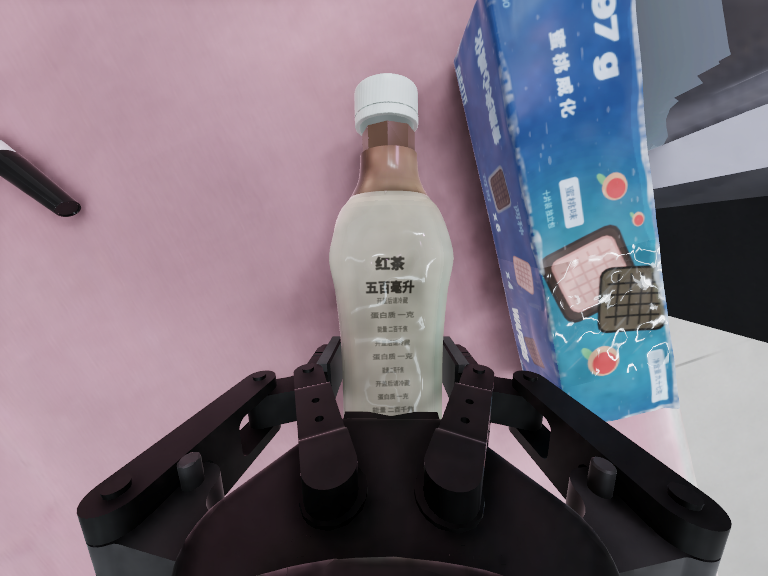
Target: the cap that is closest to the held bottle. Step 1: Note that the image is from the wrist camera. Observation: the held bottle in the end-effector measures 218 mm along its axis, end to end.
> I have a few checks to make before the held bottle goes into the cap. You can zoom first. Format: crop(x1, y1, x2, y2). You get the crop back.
crop(290, 80, 500, 290)
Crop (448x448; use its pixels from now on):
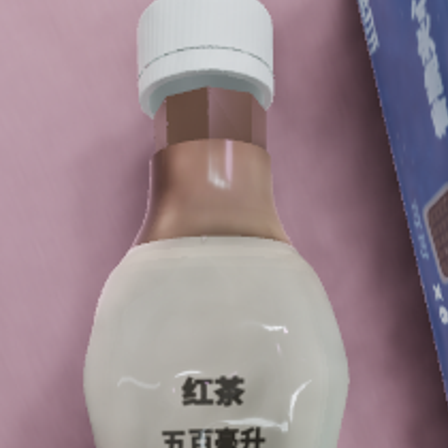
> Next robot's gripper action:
Shift the held bottle 2.1 mm away from the camera. Then push it straight in.
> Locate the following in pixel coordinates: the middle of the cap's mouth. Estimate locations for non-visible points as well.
(205, 103)
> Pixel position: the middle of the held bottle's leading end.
(209, 113)
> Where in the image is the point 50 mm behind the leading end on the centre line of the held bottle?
(212, 335)
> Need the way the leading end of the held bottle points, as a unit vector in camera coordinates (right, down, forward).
[-0.01, -0.99, -0.16]
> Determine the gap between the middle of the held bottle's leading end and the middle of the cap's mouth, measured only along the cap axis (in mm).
3.0 mm
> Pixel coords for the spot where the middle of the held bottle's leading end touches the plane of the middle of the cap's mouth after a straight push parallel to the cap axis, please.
(209, 99)
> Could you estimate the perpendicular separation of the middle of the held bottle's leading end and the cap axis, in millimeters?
2.3 mm
